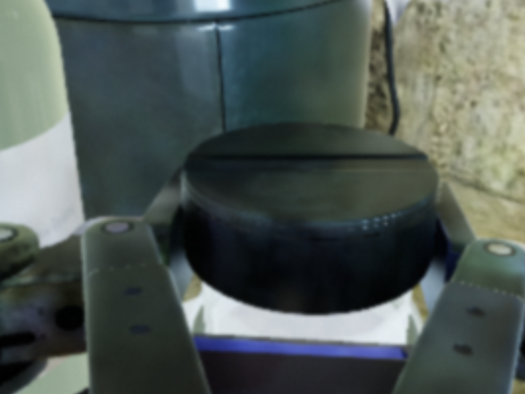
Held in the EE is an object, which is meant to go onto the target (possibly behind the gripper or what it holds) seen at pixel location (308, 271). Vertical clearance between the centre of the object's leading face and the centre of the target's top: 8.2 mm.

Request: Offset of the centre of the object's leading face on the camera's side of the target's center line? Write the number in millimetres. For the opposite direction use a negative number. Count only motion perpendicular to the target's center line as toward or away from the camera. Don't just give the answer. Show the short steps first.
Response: Leading end at [308, 241], target at [308, 271]
Gap along the axis ≈ 8.2 mm
Pushed straight on, it lands at [306, 270]
Its miss has a component of 0.4 px away from the camera
Scale that way ≈ 2.66 px/mm
Offset = 0.4 / 2.66 = 0.2 mm
=> -0.2
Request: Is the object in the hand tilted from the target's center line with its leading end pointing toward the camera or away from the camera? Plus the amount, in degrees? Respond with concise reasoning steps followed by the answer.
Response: Leading end at [308, 241]
10 mm back along its center line: [310, 201]
If it were straight, that would be at [310, 203]
The difference has a component of 1.9 px away from the camera
At about 2.34 px/mm, that's 1.9 / 2.34 = 0.8 mm
Its upper end leans asin(0.8 / 10) = 5° that way, so its leading end points toward the camera
=> toward, 5°
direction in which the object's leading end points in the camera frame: [-0.04, 0.93, 0.35]
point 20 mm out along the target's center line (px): [312, 196]
